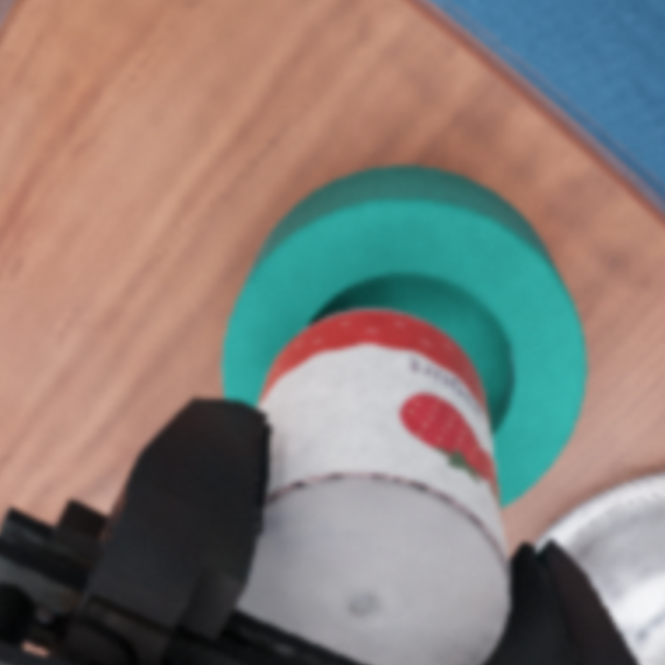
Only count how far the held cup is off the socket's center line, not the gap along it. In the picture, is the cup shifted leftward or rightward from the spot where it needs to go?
It's shifted leftward.

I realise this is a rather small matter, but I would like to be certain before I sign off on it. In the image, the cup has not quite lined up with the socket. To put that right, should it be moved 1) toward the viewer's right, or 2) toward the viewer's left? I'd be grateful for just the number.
1

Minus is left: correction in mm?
6.2 mm

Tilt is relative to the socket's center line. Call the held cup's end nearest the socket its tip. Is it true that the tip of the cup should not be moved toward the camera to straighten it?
Yes

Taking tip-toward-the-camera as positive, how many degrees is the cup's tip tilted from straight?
4 degrees
